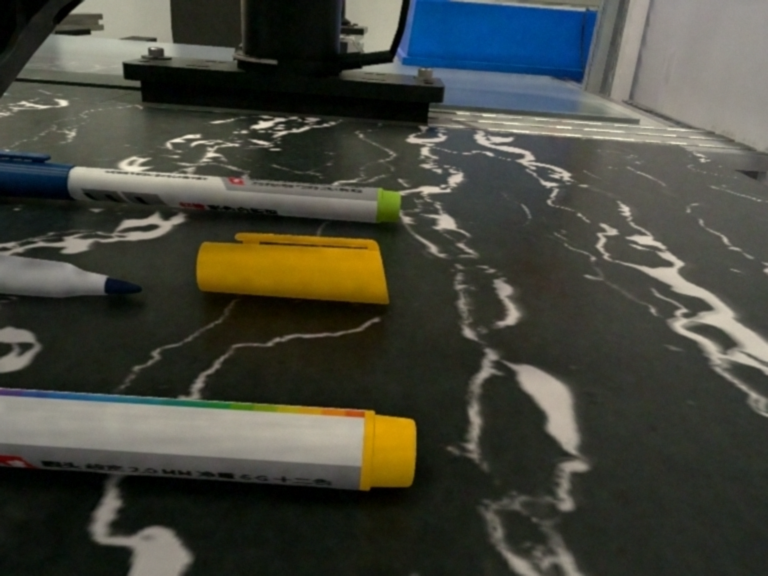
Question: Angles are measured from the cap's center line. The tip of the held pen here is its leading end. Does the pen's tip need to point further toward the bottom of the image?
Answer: No
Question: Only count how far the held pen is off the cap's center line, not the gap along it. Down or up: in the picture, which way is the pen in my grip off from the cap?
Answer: down
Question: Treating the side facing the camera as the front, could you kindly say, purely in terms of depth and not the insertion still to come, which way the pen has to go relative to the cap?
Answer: Toward the back
